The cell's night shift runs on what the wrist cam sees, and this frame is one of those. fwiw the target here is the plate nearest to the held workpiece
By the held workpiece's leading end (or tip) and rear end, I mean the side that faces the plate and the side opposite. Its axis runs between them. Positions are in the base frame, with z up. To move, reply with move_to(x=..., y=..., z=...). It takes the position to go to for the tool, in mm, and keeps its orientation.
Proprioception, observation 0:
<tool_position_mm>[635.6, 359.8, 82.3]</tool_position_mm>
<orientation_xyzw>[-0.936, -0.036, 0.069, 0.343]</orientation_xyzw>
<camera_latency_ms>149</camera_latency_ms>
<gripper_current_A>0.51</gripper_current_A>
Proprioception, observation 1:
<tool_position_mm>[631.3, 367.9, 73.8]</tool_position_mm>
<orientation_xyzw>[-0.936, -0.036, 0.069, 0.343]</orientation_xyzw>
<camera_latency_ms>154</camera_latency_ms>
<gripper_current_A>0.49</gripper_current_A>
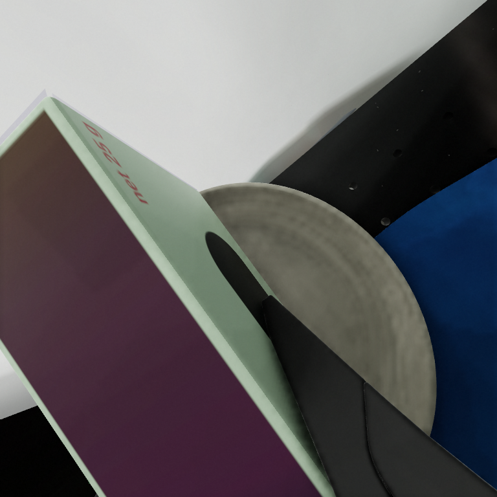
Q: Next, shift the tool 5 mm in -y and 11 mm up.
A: move_to(x=631.3, y=362.9, z=84.8)
